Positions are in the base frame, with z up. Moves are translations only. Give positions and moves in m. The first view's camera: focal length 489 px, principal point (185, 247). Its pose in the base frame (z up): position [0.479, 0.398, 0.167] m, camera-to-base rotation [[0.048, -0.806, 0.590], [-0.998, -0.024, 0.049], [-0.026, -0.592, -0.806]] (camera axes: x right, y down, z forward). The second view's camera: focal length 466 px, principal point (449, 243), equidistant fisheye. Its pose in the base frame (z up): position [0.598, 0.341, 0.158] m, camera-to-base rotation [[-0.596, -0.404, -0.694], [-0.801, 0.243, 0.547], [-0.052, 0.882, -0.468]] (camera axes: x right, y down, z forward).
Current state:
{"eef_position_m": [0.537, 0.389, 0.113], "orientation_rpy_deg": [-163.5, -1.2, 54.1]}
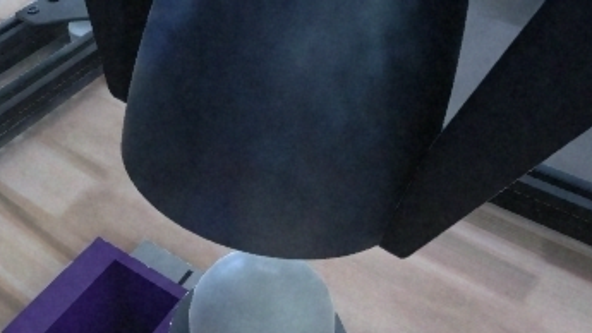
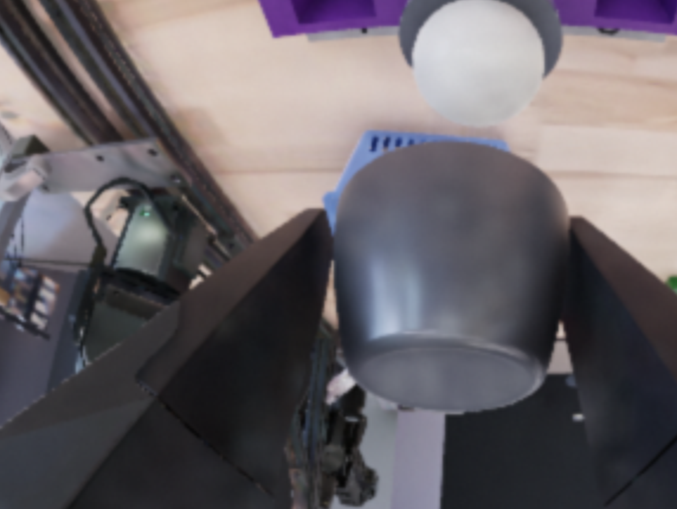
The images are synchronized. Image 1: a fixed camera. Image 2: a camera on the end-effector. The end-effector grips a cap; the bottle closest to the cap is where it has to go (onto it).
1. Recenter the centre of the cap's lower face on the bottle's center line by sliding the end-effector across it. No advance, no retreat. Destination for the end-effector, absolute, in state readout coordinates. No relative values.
[0.535, 0.385, 0.113]
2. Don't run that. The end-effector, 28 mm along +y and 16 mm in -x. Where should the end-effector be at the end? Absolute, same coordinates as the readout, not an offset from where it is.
[0.521, 0.417, 0.113]
